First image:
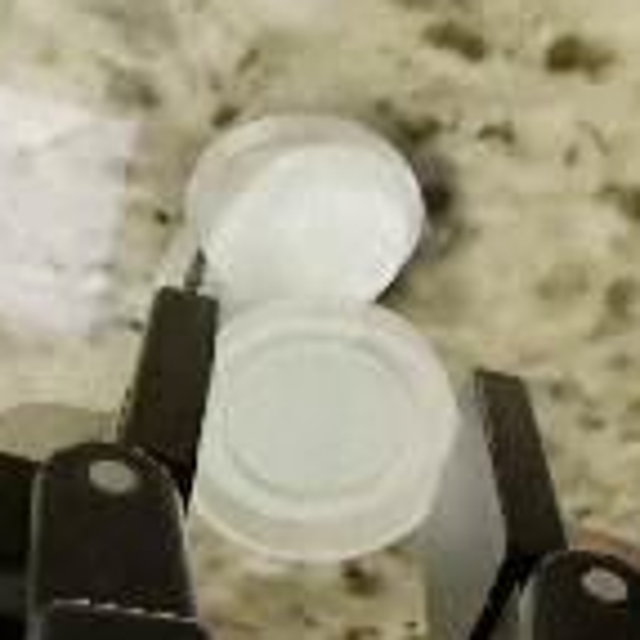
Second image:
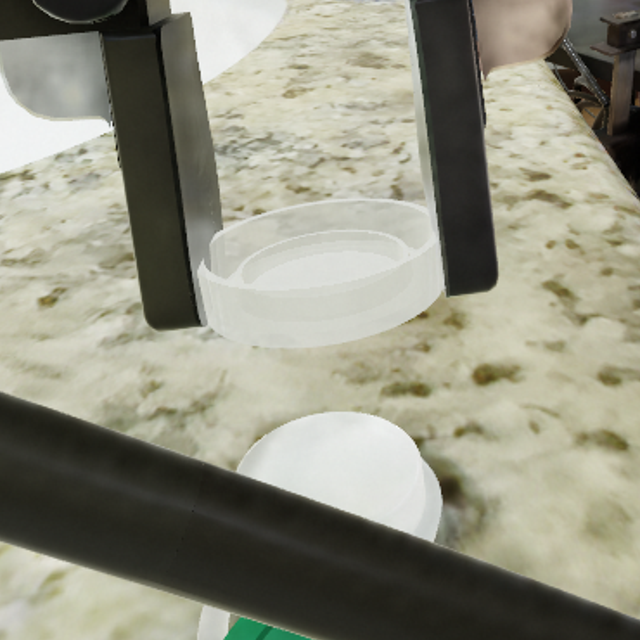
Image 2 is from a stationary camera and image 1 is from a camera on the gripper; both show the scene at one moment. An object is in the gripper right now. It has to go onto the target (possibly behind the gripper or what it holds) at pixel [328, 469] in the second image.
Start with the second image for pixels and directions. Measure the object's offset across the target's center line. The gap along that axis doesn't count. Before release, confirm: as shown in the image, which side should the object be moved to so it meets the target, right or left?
Left

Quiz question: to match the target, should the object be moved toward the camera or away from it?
Away from it

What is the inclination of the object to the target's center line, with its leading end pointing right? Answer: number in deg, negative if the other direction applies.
1

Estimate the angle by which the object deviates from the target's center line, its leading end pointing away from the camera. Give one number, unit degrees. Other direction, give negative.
-10

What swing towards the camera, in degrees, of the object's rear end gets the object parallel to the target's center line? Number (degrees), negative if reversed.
10
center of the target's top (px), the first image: (303, 243)
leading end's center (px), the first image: (315, 413)
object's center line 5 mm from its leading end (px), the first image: (316, 436)
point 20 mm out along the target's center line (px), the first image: (301, 335)
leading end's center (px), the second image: (326, 290)
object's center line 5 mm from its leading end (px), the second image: (322, 254)
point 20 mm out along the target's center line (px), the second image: (316, 353)
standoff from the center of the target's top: 0.0312 m
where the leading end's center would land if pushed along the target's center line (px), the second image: (344, 478)
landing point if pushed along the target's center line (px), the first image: (316, 260)
